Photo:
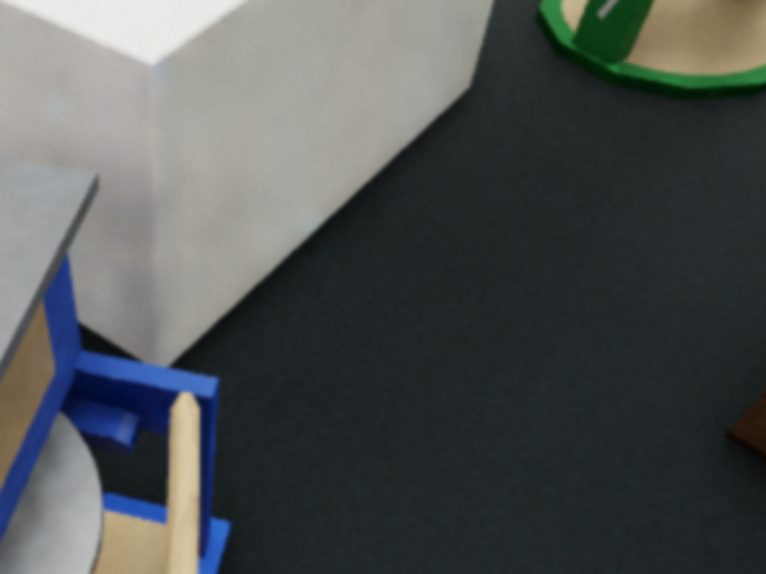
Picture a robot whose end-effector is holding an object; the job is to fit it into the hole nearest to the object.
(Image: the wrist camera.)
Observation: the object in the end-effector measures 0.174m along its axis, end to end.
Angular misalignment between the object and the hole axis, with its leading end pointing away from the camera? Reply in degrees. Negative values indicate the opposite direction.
-4
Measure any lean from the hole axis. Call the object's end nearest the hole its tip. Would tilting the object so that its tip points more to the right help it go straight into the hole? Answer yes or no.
yes
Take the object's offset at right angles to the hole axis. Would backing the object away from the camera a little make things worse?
No
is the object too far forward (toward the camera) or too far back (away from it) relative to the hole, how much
too far forward, 18.0 mm
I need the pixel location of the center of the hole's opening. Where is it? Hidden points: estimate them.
(176, 414)
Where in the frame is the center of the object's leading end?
(185, 394)
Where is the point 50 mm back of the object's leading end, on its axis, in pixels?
(181, 565)
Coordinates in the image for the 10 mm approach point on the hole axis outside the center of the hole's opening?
(167, 441)
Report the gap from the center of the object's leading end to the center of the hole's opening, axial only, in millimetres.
5.2 mm
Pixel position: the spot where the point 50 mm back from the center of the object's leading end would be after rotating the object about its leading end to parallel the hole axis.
(132, 548)
